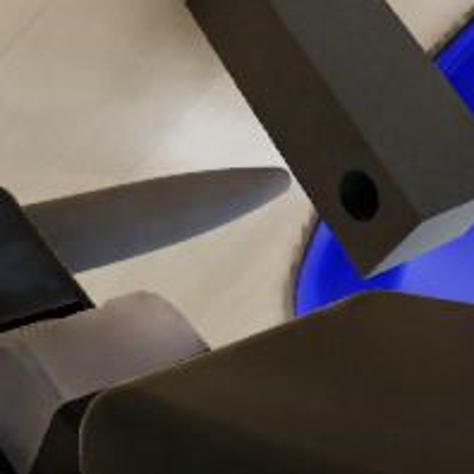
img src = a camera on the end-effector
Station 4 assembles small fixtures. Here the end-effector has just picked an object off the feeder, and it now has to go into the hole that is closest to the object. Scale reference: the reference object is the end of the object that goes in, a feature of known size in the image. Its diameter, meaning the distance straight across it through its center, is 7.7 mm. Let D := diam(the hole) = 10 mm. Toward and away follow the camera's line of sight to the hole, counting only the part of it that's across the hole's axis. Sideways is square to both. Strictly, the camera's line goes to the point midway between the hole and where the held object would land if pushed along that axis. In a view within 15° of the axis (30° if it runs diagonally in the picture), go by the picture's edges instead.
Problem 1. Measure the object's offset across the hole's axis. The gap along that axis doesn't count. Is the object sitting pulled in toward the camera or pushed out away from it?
Pulled in toward the camera, 7.9 mm.
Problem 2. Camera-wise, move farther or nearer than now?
Farther
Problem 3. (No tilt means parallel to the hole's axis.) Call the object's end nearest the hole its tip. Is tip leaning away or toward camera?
away
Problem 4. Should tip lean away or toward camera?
toward
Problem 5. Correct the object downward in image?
Yes
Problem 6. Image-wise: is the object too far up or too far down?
Too far up
